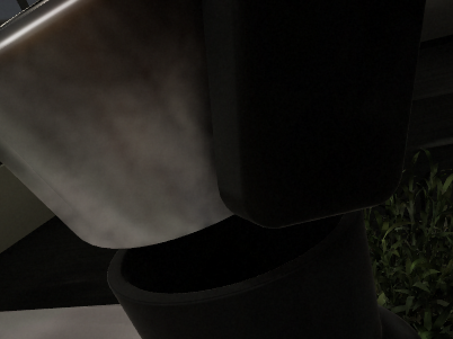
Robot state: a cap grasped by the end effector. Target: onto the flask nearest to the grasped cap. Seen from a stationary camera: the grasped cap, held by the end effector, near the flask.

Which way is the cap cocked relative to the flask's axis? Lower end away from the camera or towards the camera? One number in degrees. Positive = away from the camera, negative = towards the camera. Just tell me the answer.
9

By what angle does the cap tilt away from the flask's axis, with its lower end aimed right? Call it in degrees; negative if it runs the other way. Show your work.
Lower end at [220, 126]
10 mm back along its center line: [184, 62]
If it were straight, that would be at [197, 55]
The difference has a component of 14.4 px left
At about 6.87 px/mm, that's 14.4 / 6.87 = 2.1 mm
Its top leans asin(2.1 / 10) = 12° that way, so its lower end points right
Final answer: 12

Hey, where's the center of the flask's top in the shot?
[232, 226]

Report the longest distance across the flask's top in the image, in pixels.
267 px

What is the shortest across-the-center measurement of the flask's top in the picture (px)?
103 px

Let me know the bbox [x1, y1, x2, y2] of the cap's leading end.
[75, 31, 392, 251]

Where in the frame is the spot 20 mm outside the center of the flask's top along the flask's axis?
[190, 111]

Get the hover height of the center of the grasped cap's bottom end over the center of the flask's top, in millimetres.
16.7 mm

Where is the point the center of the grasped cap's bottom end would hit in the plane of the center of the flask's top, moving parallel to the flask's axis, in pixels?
[252, 221]
